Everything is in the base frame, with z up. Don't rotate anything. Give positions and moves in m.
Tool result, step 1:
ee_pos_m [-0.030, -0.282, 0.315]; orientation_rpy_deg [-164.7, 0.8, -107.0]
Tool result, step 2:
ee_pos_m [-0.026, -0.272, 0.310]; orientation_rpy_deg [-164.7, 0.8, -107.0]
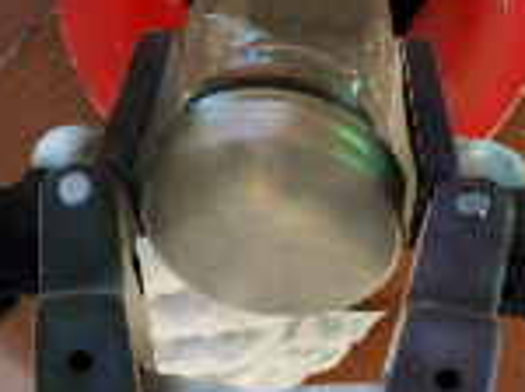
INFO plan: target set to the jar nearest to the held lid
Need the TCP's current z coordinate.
0.310
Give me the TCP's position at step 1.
[-0.030, -0.282, 0.315]
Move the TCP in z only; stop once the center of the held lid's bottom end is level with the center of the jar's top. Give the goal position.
[-0.026, -0.272, 0.306]
